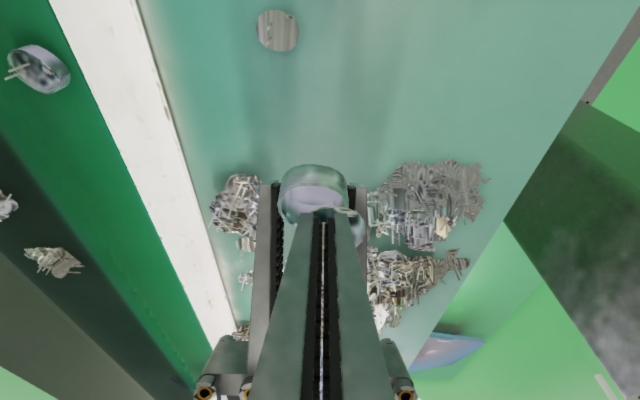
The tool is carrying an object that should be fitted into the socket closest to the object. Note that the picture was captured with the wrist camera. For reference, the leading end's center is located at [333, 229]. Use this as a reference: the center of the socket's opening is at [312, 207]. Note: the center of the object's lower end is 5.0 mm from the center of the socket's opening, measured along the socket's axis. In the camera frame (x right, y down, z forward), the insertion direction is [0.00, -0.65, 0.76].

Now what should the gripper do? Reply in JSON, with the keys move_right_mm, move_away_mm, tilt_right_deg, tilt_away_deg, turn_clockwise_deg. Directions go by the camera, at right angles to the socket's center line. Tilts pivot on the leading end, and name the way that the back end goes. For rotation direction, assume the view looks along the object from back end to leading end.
{"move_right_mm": -7.6, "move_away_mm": -6.9, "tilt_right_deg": 1, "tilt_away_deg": 13, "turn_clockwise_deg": 0}
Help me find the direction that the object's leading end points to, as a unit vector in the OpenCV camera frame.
[0.02, -0.45, 0.89]
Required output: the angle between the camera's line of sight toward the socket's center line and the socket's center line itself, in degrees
41.8
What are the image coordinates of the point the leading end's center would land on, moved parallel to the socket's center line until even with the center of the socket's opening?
[332, 220]
